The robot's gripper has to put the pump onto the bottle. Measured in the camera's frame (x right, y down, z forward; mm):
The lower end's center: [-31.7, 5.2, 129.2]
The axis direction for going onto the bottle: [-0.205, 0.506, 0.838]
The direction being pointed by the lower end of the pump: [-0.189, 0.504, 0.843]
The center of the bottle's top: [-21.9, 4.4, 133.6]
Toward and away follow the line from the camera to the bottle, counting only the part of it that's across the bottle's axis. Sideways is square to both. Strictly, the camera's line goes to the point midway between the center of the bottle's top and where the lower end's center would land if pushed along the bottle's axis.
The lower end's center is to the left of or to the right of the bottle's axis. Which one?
Left

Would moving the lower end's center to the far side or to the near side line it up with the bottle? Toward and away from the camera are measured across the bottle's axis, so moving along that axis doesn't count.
Far side

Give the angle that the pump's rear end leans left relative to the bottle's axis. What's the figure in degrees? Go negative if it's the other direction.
1

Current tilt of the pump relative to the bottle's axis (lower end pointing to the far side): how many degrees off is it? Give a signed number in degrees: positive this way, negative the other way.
0
